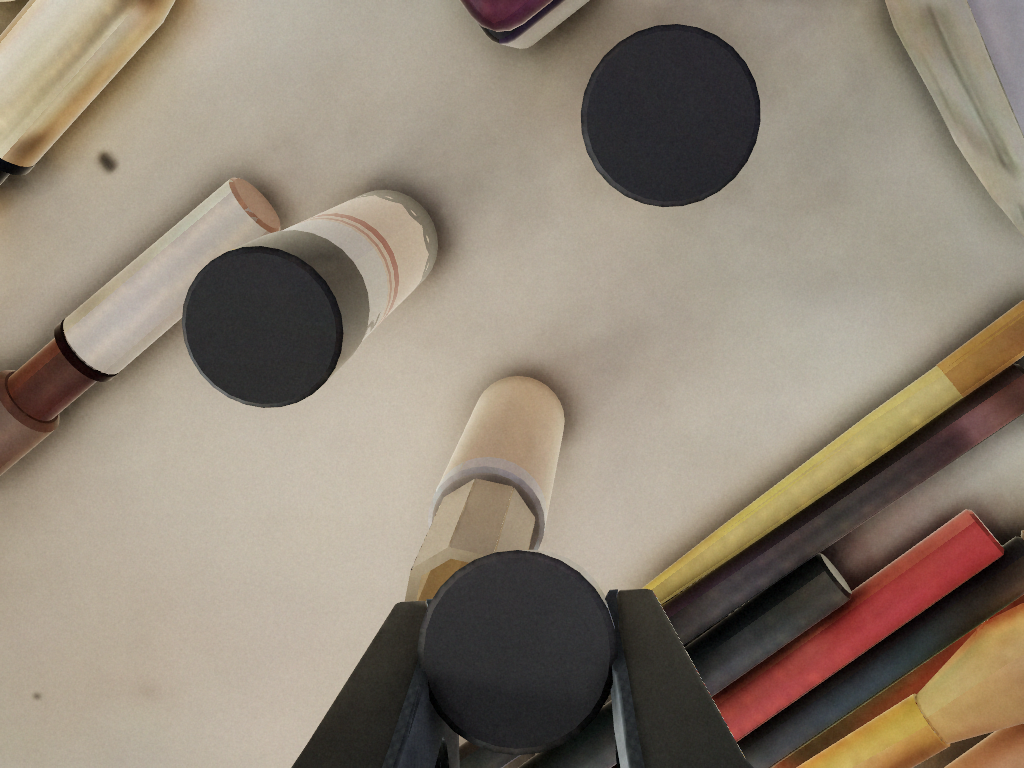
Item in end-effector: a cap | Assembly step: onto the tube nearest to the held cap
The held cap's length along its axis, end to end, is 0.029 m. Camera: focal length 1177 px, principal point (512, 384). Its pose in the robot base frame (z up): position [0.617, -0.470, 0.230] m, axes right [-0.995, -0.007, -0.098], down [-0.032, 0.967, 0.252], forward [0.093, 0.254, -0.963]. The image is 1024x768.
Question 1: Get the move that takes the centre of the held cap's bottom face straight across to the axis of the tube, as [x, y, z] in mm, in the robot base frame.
[9.3, -0.8, 0.0]
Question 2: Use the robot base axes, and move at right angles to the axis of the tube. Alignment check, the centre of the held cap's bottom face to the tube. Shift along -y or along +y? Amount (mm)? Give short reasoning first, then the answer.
Move right ≈ -9.3 mm, along [-0.98, 0.22, 0.00]
Move to the far side ≈ 1.2 mm, along [0.22, 0.98, 0.00]
y: -9.3 × 0.22 + 1.2 × 0.98 = -0.9 mm
=> -y, 0.9 mm
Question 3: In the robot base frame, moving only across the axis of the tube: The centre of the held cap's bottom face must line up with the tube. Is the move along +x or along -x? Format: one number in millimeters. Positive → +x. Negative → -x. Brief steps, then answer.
Move right ≈ -9.3 mm, along [-0.98, 0.22, 0.00]
Move to the far side ≈ 1.2 mm, along [0.22, 0.98, 0.00]
x: -9.3 × -0.98 + 1.2 × 0.22 = 9.4 mm
=> 9.4
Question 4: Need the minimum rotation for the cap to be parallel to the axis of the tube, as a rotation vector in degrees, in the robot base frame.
[-23, 1, 0]
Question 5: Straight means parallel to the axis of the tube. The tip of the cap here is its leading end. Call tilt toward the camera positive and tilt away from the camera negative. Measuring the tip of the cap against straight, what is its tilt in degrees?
-22°
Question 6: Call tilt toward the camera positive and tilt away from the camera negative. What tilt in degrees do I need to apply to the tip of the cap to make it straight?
+22°
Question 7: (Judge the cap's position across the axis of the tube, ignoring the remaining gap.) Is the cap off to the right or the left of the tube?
It's off to the right.
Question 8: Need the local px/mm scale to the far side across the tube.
7.6
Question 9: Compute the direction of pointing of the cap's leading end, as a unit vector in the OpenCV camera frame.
[0.07, 0.14, 0.99]
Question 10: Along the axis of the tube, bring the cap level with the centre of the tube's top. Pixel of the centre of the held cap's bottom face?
(536, 612)
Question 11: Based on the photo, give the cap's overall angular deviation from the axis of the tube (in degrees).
23°
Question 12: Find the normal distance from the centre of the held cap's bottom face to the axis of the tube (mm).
9.3 mm
